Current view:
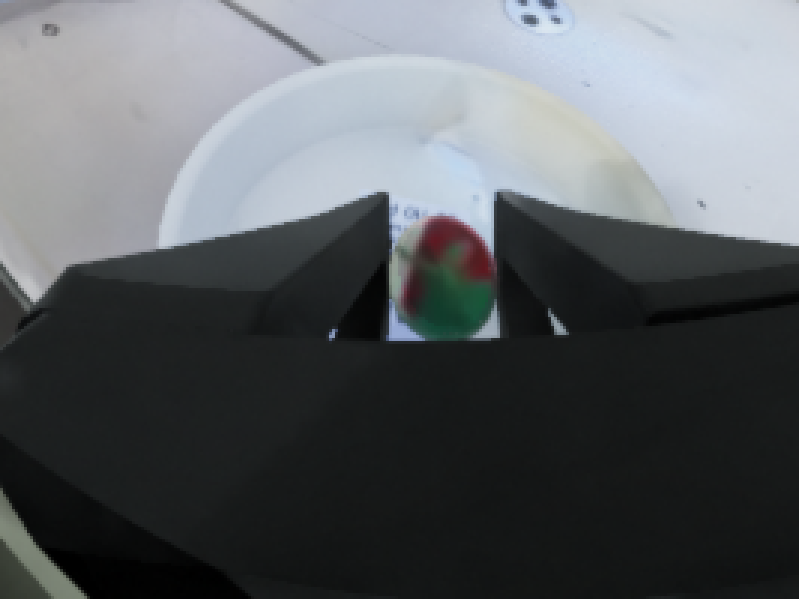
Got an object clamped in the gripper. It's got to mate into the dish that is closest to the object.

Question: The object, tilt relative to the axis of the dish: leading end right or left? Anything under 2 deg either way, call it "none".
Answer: right

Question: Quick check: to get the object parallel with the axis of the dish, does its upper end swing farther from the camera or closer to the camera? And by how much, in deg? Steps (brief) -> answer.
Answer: Leading end at (442, 285)
10 mm back along its center line: (442, 264)
If it were straight, that would be at (453, 258)
The difference has a component of 9.1 px closer to the camera
At about 4.88 px/mm, that's 9.1 / 4.88 = 1.9 mm
Its upper end leans asin(1.9 / 10) = 11° that way, so its leading end points farther from the camera
Answer: 11 deg farther

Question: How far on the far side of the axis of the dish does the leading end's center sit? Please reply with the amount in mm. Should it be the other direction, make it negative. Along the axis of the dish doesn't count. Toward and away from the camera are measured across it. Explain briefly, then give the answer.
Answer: Leading end at (442, 285), dish at (442, 239)
Gap along the axis ≈ 3.2 mm
Pushed straight in, it lands at (439, 294)
Its miss has a component of 52.5 px closer to the camera
Scale that way ≈ 4.35 px/mm
Offset = 52.5 / 4.35 = 12.1 mm
Answer: -12.1
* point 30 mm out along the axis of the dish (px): (476, 140)
